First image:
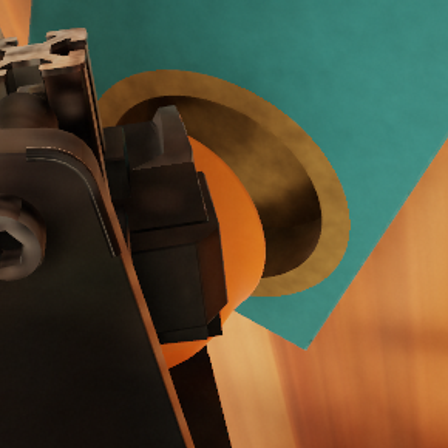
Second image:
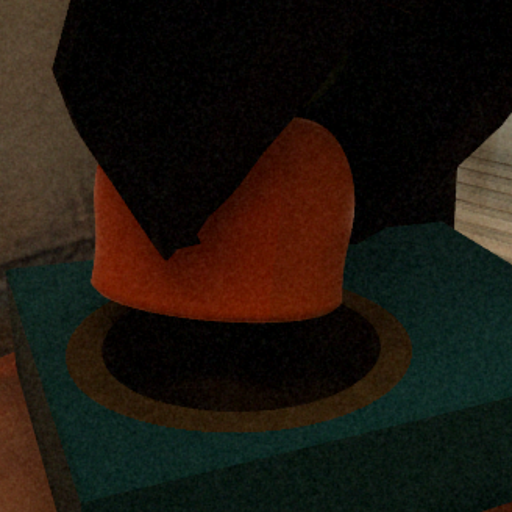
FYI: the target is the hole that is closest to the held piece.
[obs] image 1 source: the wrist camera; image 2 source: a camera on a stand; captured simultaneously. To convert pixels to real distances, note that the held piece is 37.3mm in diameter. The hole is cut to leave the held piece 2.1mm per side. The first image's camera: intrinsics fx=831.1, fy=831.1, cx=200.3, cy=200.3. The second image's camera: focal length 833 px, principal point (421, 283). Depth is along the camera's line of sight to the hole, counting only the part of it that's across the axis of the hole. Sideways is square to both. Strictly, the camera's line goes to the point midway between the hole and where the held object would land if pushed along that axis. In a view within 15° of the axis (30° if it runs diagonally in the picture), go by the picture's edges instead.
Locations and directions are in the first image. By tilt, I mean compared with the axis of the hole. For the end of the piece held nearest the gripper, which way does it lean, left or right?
left
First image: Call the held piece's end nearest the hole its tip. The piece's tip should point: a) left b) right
a
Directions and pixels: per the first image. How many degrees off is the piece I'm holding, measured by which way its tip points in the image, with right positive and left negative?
11°
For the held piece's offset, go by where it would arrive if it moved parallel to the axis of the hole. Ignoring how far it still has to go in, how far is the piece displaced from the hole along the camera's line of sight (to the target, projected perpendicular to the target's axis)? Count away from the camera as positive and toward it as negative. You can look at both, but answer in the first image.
+3.3 mm
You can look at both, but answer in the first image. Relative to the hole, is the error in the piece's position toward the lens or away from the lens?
Away from the lens
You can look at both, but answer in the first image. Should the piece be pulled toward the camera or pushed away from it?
pulled
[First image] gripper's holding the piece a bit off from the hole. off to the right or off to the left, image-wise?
to the left
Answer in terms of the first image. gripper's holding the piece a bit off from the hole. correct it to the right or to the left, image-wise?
to the right
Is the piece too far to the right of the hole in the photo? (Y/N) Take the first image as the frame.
N
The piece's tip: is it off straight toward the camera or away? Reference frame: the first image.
Away, by 7°.
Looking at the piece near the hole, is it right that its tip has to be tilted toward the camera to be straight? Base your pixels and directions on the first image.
Yes
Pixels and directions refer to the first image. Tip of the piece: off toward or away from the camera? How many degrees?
Away, 7°
